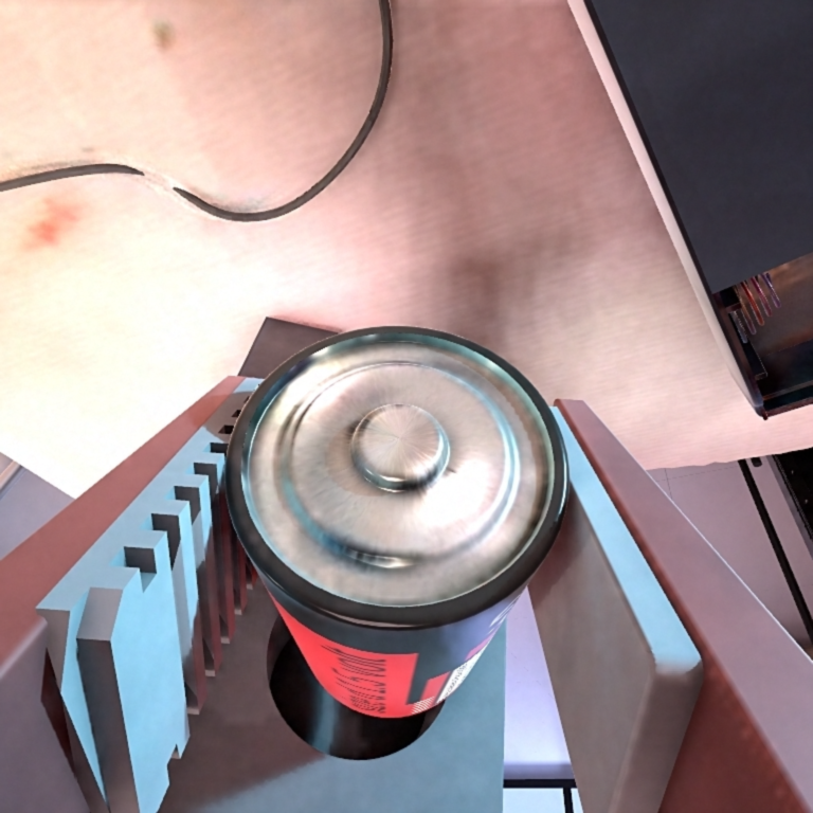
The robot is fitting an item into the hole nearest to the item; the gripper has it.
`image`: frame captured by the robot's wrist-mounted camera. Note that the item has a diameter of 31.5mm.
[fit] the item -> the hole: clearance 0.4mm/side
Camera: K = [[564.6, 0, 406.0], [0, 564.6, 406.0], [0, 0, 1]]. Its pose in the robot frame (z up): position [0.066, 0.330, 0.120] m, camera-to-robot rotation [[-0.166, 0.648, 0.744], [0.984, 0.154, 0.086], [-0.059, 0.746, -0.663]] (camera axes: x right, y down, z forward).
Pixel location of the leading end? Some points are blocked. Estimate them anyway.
(391, 616)

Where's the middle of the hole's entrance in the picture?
(362, 651)

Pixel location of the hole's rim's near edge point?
(324, 753)

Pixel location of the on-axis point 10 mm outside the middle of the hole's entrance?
(368, 631)

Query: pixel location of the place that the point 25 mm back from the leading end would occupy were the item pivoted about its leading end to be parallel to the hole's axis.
(417, 550)

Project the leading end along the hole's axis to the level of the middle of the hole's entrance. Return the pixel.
(387, 625)

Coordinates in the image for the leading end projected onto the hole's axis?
(365, 643)

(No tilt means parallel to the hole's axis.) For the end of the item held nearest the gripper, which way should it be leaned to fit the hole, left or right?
right

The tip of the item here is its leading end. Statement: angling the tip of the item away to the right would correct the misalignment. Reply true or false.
false

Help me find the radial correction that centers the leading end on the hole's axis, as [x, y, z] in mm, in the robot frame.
[0.0, -4.1, 5.1]

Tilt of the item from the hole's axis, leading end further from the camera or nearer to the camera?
further

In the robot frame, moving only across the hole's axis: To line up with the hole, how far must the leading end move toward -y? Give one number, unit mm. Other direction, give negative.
4.1

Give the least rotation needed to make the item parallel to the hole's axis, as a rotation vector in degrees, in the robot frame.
[0, -7, -7]

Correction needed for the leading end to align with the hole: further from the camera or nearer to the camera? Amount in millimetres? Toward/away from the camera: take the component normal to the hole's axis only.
6.0 mm nearer

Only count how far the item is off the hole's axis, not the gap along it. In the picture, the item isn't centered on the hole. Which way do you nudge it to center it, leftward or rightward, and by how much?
Leftward, 2.7 mm

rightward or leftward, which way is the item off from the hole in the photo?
rightward

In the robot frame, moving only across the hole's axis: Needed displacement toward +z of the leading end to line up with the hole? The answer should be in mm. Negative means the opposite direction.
5.1
